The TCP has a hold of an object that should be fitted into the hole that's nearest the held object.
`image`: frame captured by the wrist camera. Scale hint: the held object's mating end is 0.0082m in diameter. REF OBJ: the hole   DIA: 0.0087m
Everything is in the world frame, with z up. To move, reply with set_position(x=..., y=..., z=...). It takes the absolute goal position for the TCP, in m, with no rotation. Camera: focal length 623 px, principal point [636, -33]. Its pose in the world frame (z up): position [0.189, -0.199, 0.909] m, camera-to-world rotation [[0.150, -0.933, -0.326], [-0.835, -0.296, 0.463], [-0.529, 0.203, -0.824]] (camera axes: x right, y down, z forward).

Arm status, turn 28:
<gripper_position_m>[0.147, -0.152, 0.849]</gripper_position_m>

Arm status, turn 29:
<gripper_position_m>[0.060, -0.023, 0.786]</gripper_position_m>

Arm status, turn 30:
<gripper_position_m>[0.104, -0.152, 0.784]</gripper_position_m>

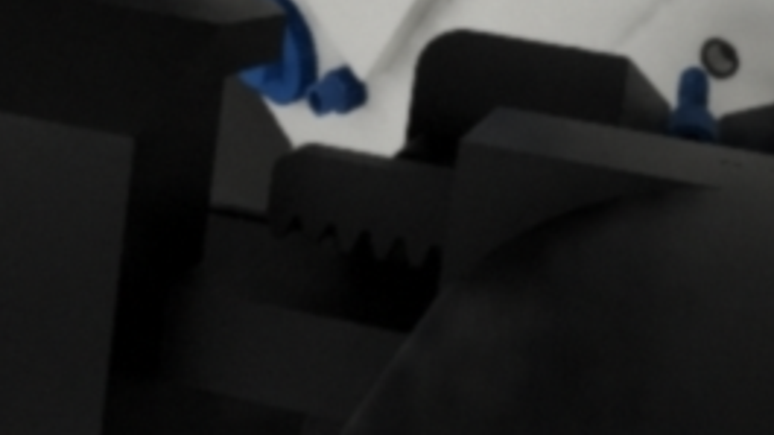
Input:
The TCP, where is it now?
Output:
[0.104, -0.152, 0.784]
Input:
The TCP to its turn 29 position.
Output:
set_position(x=0.060, y=-0.023, z=0.786)
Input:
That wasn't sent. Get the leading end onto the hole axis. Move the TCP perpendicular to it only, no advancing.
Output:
set_position(x=0.104, y=-0.151, z=0.784)
